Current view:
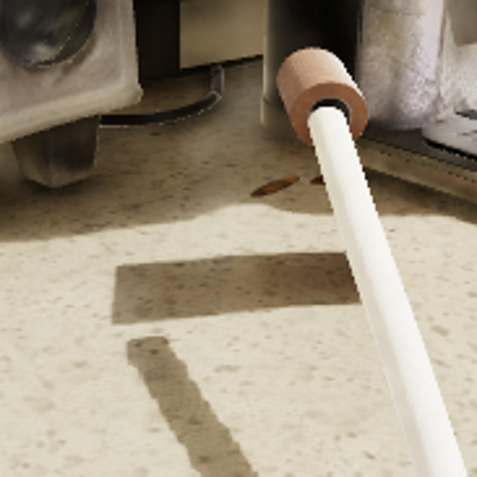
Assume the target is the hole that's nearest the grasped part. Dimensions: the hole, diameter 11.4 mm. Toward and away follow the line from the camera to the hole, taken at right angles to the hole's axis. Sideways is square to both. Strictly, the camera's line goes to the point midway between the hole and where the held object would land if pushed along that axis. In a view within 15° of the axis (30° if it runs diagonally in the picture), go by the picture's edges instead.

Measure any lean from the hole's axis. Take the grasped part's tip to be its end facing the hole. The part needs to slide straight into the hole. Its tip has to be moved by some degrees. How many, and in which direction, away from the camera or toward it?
16 degrees, away from the camera.

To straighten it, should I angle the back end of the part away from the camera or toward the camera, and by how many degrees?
Toward the camera, 16 degrees

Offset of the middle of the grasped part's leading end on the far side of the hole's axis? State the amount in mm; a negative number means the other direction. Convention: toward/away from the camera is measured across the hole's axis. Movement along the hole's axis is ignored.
-3.3

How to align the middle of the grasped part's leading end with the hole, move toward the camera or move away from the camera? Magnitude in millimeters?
3.3 mm away
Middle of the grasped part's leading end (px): (325, 118)
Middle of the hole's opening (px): (330, 116)
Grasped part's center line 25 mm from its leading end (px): (340, 171)
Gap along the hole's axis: 10.0 mm
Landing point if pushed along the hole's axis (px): (320, 108)
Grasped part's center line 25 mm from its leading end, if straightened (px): (339, 147)
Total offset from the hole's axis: 3.6 mm
